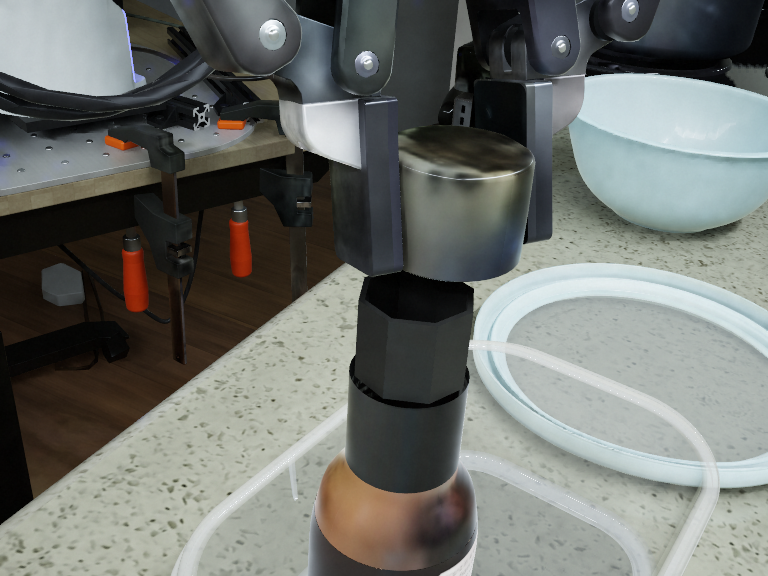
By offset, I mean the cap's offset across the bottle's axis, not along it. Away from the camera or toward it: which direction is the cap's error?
Away from the camera.

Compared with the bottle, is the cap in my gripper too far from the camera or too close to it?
It's too far from the camera.

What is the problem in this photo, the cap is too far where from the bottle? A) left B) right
B

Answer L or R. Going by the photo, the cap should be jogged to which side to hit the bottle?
L

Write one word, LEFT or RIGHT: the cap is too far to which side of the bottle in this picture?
RIGHT
